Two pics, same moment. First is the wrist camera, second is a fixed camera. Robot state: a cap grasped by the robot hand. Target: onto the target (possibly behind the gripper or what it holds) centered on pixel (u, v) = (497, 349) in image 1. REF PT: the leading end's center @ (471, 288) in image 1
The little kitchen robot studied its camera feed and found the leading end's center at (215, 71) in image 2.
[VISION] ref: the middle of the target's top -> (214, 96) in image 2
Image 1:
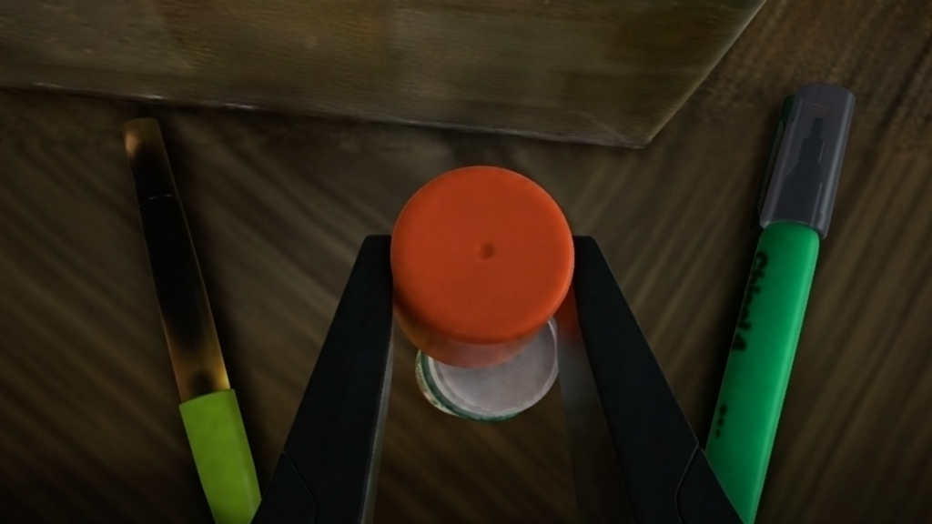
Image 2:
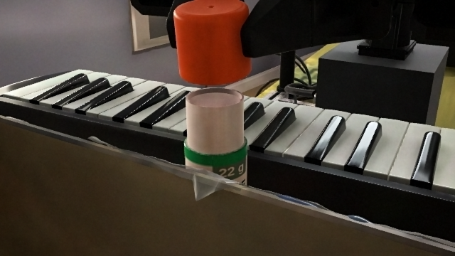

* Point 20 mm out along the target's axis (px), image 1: (511, 342)
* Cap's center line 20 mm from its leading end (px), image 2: (211, 16)
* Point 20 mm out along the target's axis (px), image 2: (213, 46)
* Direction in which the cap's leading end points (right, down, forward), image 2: [0.06, 0.87, 0.49]
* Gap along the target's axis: 1.4 cm
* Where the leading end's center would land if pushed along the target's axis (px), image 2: (216, 106)
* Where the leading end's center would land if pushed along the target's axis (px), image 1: (465, 298)

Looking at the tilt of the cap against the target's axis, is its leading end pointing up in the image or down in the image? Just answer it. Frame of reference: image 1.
Down

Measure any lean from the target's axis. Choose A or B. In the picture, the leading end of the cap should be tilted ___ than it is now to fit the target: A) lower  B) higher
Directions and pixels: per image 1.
B

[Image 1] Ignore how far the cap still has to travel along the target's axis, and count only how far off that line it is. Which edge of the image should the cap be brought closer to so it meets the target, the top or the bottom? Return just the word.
bottom

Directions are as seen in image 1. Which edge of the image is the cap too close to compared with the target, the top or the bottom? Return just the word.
top

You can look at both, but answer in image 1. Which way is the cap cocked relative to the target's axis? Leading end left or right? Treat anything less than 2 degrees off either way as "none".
none

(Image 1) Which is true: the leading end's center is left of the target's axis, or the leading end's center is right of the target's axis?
Left

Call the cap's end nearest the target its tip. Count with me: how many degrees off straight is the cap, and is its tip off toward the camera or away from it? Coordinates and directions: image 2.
5 degrees, away from the camera.

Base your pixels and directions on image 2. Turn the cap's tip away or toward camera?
toward
